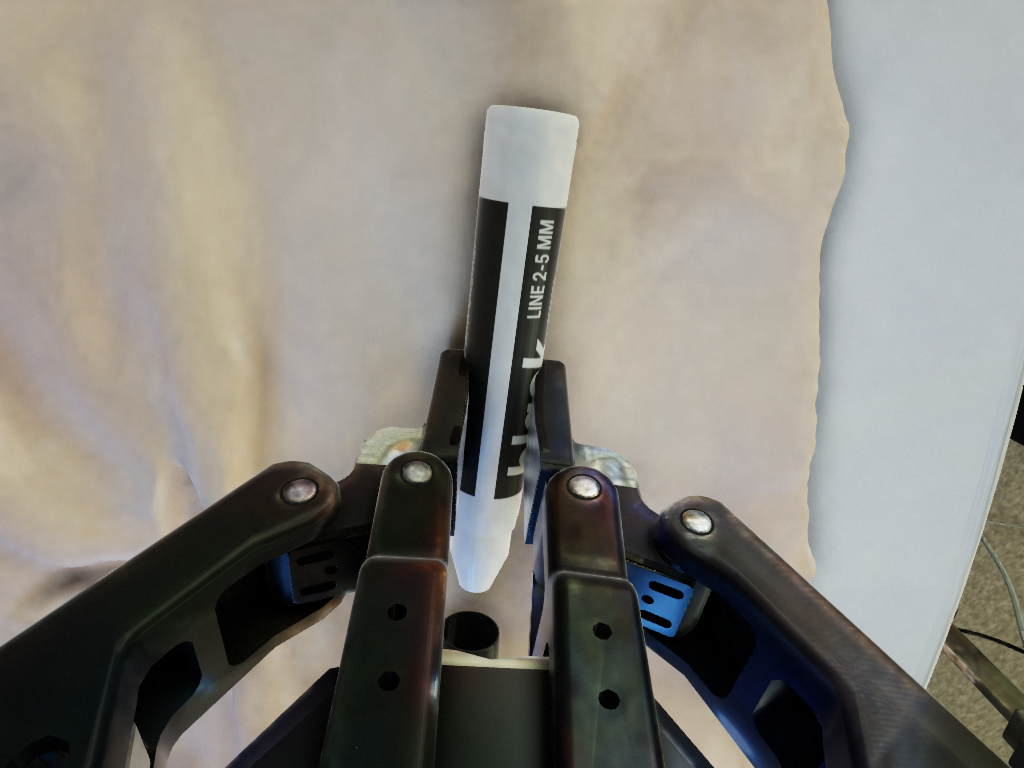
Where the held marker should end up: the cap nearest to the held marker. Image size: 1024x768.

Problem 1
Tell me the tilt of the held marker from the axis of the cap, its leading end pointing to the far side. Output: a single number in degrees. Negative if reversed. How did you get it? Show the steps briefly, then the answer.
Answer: Leading end at (475, 582)
50 mm back along its center line: (498, 395)
If it were straight, that would be at (496, 394)
The difference has a component of 0.8 px to the near side
At about 1.51 px/mm, that's 0.8 / 1.51 = 0.5 mm
Its tail end leans asin(0.5 / 50) = 1° that way, so its leading end points to the far side
=> 1

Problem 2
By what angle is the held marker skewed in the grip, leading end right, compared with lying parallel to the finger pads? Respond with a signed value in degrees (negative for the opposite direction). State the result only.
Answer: 0

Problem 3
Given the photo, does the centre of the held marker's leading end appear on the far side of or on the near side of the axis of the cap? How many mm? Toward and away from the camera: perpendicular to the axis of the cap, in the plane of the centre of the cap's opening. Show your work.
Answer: Leading end at (475, 582), cap at (470, 630)
Gap along the axis ≈ 15.9 mm
Pushed straight in, it lands at (469, 634)
Its miss has a component of 4.0 px to the near side
Scale that way ≈ 2.67 px/mm
Offset = 4.0 / 2.67 = 1.5 mm
=> near side, 1.5 mm

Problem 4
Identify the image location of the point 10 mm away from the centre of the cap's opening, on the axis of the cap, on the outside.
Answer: (473, 598)

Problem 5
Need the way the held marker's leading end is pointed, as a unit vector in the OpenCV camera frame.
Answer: [-0.12, 0.94, 0.33]

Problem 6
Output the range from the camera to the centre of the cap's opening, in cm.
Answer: 17.9 cm
